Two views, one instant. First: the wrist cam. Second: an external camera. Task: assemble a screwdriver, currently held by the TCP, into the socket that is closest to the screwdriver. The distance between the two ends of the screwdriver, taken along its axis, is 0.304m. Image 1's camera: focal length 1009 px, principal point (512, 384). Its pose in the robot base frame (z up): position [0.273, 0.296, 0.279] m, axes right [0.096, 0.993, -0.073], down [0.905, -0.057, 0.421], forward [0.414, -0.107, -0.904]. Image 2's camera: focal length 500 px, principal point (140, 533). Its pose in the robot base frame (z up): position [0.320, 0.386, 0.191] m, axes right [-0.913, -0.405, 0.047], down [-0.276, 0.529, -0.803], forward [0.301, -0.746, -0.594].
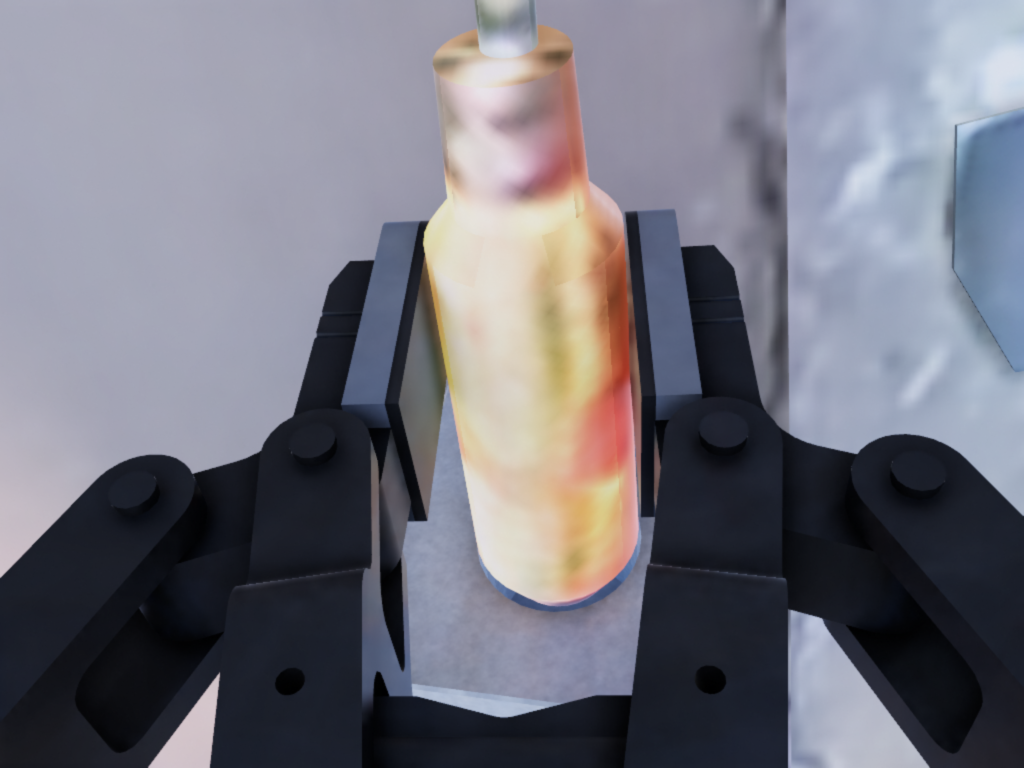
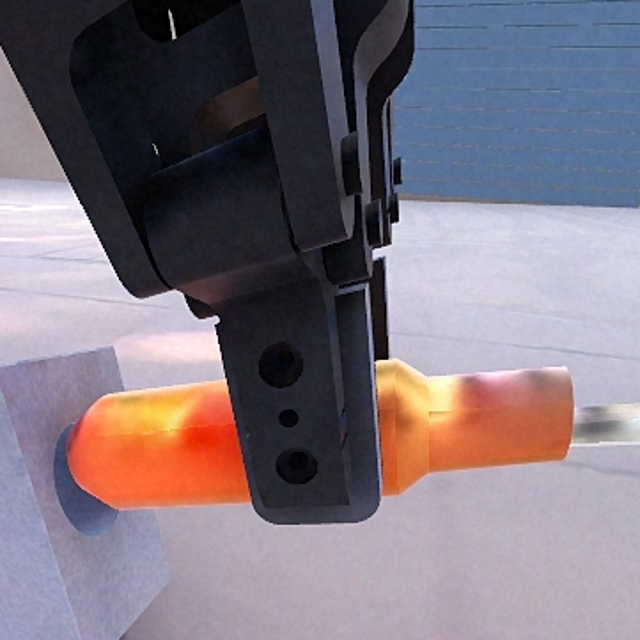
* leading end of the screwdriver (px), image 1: (560, 562)
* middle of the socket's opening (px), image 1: (558, 536)
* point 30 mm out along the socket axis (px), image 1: (543, 433)
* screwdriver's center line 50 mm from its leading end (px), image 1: (538, 353)
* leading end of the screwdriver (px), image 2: (87, 455)
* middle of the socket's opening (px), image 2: (90, 479)
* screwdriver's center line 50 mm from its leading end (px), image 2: (280, 441)
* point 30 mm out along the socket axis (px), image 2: (192, 465)
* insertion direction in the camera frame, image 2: [-0.86, 0.05, 0.51]
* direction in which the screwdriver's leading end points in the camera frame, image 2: [-0.87, -0.02, 0.49]
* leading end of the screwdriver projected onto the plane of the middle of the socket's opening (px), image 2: (80, 456)
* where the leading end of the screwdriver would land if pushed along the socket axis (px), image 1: (561, 569)

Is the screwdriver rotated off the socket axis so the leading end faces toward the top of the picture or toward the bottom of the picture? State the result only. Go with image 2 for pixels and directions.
up

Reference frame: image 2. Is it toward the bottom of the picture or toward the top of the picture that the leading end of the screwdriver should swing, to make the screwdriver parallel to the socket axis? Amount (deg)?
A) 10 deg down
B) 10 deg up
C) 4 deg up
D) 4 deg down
D

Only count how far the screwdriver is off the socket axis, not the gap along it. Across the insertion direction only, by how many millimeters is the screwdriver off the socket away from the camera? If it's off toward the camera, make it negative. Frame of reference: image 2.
-3.0 mm

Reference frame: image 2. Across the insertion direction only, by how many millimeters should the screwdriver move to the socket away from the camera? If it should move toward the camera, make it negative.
+3.0 mm

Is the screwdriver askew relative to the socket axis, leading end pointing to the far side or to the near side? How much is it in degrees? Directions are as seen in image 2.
0 deg

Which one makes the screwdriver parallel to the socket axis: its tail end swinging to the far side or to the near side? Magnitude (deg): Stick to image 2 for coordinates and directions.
0 deg
